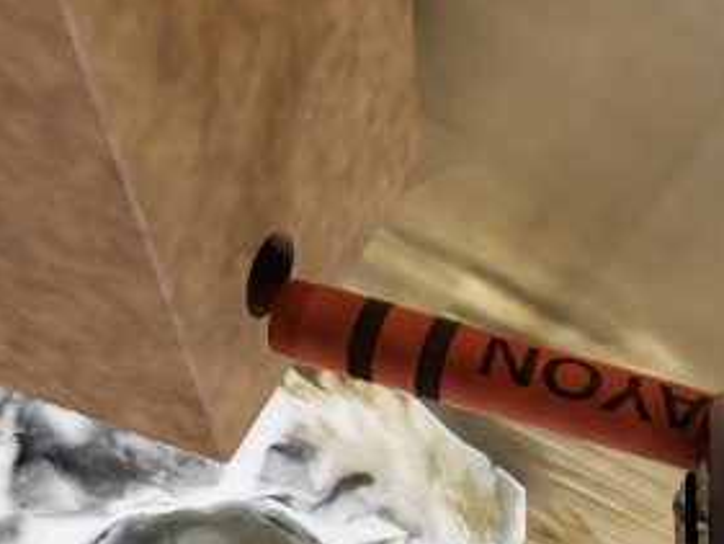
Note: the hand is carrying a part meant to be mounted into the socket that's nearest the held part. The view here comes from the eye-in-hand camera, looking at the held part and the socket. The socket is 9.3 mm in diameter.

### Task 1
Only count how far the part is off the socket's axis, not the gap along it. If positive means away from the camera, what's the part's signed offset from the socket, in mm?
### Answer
-4 mm

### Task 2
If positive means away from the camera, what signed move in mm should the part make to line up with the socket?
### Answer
+4 mm

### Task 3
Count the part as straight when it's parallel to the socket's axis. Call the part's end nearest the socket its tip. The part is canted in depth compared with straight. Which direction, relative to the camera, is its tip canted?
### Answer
Toward the camera

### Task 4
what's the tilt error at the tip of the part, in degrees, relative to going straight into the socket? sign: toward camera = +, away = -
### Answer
+3.3°

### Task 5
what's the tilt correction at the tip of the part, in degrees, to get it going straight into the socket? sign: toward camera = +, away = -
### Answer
-3.3°

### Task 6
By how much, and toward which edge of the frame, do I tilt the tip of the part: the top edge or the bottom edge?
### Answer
3.3° toward the top edge

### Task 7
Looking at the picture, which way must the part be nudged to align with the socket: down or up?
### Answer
Up

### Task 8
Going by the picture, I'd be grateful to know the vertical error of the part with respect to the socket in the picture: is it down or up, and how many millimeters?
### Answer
Down, 3 mm

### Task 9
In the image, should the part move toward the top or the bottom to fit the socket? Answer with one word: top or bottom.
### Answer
top
